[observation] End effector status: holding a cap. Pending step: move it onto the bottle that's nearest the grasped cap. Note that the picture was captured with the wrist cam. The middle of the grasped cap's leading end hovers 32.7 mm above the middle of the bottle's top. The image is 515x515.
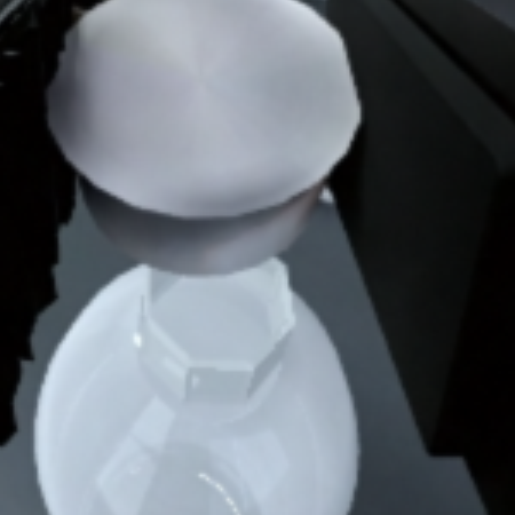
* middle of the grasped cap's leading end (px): (200, 159)
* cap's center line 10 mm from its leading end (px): (201, 112)
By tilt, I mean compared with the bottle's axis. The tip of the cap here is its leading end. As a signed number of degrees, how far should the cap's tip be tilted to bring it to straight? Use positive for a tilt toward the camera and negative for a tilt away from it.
+7.2°
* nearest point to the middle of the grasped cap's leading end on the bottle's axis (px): (238, 163)
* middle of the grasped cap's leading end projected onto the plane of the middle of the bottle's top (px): (187, 289)
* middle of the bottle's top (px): (216, 292)
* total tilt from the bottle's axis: 7.6°
